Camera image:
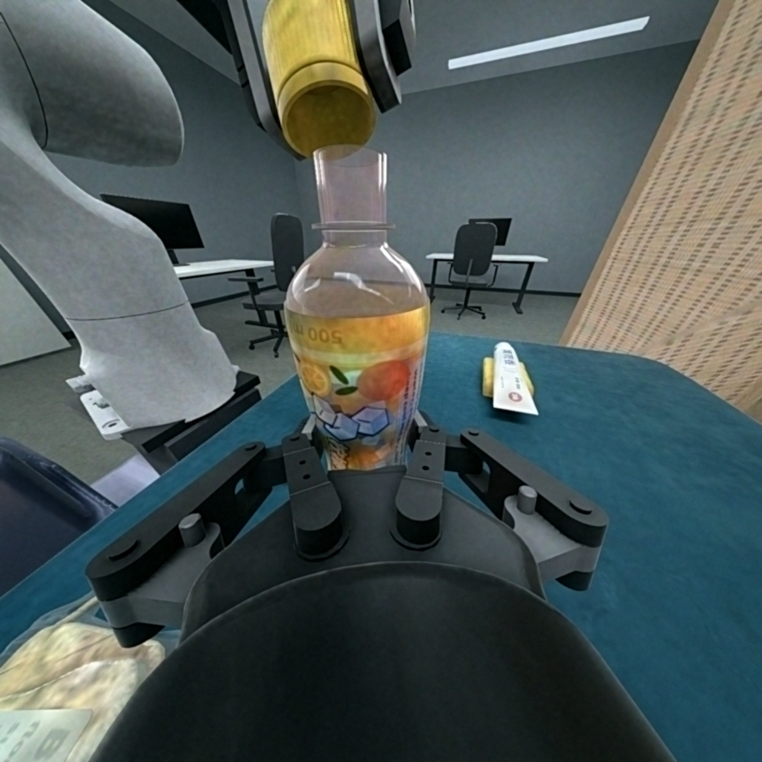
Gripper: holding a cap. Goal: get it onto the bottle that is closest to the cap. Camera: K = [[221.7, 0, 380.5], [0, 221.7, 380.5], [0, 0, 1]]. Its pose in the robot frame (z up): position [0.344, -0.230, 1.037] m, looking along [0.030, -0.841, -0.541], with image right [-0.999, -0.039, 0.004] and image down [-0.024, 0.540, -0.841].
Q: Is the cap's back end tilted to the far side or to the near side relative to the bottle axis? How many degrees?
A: 17.5° to the far side

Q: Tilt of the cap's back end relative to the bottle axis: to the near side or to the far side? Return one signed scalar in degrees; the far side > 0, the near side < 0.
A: +17.5

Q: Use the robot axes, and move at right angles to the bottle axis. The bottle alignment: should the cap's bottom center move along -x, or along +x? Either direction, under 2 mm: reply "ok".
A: -x

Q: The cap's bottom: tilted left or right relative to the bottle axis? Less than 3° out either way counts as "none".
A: Right

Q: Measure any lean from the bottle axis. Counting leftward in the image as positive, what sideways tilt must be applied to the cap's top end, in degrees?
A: -8.8°

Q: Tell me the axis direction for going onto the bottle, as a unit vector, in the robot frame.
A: [0.00, 0.00, -1.00]

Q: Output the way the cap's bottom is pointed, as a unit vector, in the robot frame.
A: [-0.20, 0.27, -0.94]
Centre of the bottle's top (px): [350, 157]
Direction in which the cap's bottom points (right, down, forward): [0.19, 0.94, 0.28]
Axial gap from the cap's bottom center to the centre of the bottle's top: 6.7 mm
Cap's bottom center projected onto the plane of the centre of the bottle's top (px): [332, 156]
